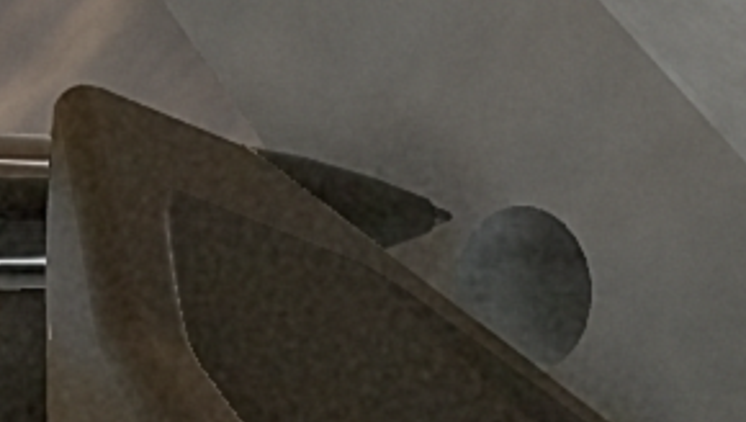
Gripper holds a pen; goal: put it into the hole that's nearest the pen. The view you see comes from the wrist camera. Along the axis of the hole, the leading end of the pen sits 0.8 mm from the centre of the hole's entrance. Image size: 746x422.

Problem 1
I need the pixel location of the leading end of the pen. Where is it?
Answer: x=448, y=216
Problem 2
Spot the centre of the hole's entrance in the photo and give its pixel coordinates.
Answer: x=521, y=289
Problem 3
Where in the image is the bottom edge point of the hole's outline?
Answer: x=522, y=374
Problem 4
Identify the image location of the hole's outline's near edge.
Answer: x=592, y=290
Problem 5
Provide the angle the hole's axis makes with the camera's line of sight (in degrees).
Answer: 36
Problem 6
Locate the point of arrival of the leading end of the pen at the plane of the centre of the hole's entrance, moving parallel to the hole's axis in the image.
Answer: x=455, y=216
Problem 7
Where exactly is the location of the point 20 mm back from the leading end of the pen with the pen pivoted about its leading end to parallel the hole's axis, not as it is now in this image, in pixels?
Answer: x=238, y=210
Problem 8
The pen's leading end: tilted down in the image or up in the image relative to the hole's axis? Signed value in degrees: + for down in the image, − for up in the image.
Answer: -1
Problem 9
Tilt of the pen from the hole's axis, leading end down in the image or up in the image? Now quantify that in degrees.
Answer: 1° up
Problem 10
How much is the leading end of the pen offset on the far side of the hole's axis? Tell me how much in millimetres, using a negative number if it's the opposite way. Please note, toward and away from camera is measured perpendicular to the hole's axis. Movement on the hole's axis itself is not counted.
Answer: 5.4
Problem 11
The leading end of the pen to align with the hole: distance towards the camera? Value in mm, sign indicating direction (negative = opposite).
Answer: 5.4
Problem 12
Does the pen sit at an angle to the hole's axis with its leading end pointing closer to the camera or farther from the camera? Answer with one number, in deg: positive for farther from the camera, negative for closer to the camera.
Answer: -1
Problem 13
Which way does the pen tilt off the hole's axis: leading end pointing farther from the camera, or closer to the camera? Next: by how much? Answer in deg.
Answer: 1° closer
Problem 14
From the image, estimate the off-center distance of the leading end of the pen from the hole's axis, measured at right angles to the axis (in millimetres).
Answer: 7.2
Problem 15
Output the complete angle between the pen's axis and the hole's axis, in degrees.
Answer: 1
